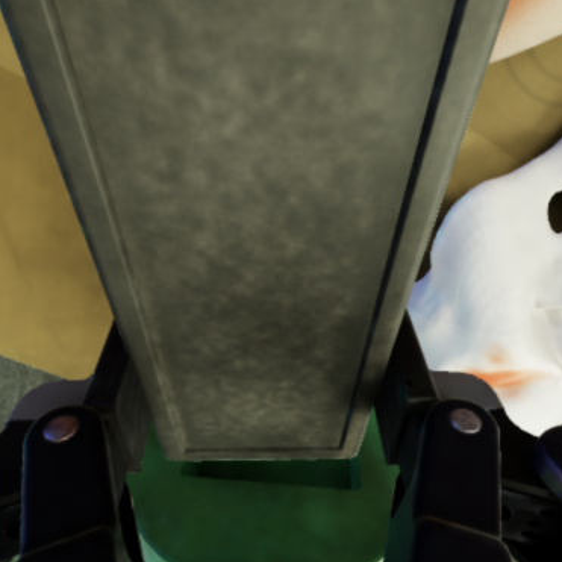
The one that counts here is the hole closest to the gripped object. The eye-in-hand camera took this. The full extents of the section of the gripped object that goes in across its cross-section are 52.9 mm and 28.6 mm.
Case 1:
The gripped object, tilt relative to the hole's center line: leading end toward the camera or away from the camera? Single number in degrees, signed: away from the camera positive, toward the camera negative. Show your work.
Leading end at (262, 418)
50 mm back along its center line: (260, 291)
If it were straight, that would be at (262, 265)
The difference has a component of 22.1 px toward the camera
At about 2.22 px/mm, that's 22.1 / 2.22 = 10.0 mm
Its rear end leans asin(10.0 / 50) = 12° that way, so its leading end points away from the camera
=> 12
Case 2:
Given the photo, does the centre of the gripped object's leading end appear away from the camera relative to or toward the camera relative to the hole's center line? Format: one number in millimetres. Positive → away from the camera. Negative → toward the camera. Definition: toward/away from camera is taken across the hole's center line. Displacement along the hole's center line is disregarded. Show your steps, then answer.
Leading end at (262, 418), hole at (274, 442)
Gap along the axis ≈ 18.9 mm
Pushed straight in, it lands at (262, 459)
Its miss has a component of 16.8 px toward the camera
Scale that way ≈ 2.42 px/mm
Offset = 16.8 / 2.42 = 6.9 mm
=> -6.9
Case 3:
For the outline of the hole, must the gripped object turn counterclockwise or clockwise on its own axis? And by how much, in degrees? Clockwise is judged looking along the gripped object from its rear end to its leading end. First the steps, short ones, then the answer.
Across its leading end, its midline runs from (174, 419) to (348, 417)
Matched to the hole, that would run from (176, 411) to (349, 426)
So it's rolled about 6° counterclockwise
=> Clockwise, 6°
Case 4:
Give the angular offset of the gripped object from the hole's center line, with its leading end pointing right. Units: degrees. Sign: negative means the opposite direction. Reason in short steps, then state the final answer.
Leading end at (262, 418)
50 mm back along its center line: (260, 291)
If it were straight, that would be at (262, 265)
The difference has a component of 0.1 px left
At about 4.6 px/mm, that's 0.1 / 4.6 = 0.0 mm
Its rear end leans asin(0.0 / 50) = 0° that way
=> 0
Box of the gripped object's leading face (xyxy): [167, 380, 354, 463]
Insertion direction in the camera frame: [-0.04, 0.79, 0.61]
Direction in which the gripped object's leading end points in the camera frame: [-0.04, 0.65, 0.75]
